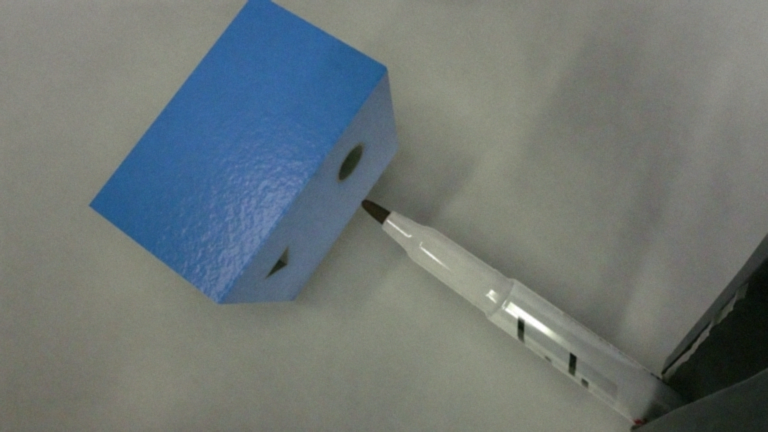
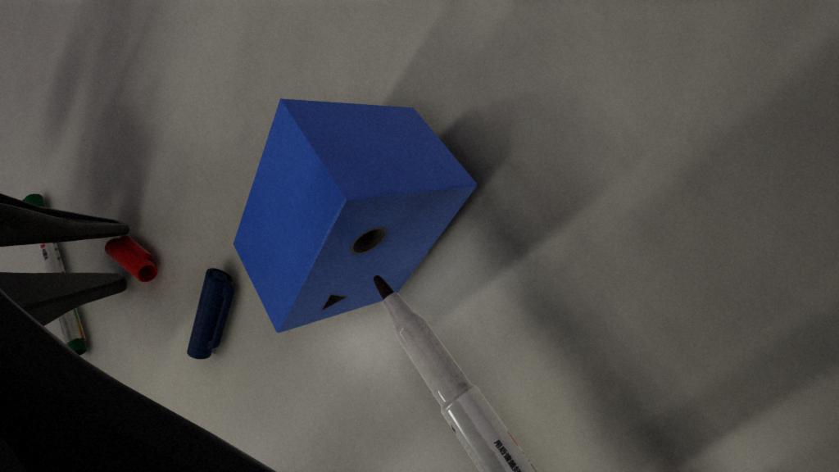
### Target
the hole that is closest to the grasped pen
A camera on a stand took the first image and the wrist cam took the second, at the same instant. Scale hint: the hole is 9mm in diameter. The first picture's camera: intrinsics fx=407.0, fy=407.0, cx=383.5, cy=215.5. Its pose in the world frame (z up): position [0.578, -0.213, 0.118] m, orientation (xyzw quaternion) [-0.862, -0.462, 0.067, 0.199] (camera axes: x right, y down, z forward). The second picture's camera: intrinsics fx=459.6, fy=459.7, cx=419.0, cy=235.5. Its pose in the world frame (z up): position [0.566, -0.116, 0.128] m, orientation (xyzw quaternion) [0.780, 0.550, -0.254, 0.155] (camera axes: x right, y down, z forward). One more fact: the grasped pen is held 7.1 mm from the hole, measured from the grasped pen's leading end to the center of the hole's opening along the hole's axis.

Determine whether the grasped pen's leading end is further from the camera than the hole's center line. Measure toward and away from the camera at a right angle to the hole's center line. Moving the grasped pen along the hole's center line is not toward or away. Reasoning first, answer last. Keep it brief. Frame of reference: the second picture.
The second picture: leading end at (375, 276), hole at (369, 241)
The first picture: leading end at (362, 201), hole at (350, 162)
Let g be the gap along the axis, d the offset away from the second picture's camera, and s the offset to the right in the second picture
s ≈ -3.5 mm
In the second picture it looks 8.4 mm out along the axis: 0.89 g + 0.45 d + 0.01 s = 8.4
In the first picture it looks 5.9 mm across the axis (down is positive): 0.86 d - 0.51 s = 5.9
Solving: g = 7.1 mm, d = 4.8 mm
So: Yes

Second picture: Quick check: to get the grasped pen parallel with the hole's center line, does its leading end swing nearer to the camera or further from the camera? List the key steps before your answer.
If it were straight, the grasped pen would be seen about 67° from end-on
It's seen about 71° from end-on
Its tail end leans 71 - 67 = 4° further from the camera, so its leading end points nearer to the camera
So: Further
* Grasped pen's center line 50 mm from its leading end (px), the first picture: (557, 337)
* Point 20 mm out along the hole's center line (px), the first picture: (425, 210)
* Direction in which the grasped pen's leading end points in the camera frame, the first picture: [-0.81, -0.57, 0.12]
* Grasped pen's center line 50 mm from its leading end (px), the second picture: (495, 453)
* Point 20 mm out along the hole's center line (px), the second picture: (410, 304)
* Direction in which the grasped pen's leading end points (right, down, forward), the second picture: [-0.57, -0.75, 0.34]
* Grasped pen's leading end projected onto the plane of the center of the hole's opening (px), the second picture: (361, 255)
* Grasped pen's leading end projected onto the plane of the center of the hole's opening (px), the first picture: (336, 184)

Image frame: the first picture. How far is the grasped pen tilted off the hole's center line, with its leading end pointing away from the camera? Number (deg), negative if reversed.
-3
